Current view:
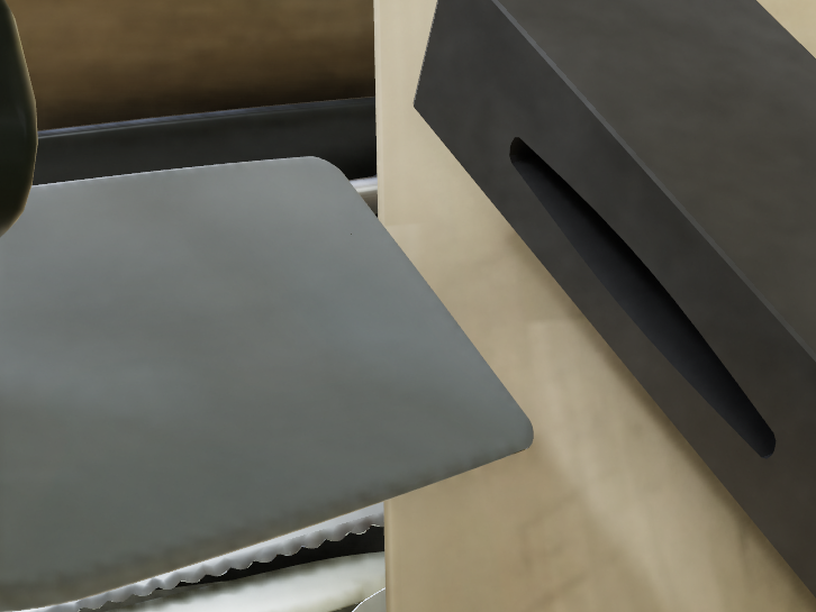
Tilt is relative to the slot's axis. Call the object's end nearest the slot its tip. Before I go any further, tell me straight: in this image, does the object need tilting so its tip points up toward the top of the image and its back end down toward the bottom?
Yes
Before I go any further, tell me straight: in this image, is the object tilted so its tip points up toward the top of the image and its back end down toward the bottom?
No
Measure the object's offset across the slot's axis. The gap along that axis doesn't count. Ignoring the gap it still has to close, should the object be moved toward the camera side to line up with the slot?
Yes
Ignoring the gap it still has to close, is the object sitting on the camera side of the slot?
No
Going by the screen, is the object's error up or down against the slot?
The error is up on the screen.
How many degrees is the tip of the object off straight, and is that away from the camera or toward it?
2.9°, away from the camera
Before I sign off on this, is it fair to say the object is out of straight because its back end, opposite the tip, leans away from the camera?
No
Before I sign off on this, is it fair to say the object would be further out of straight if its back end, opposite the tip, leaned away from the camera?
No
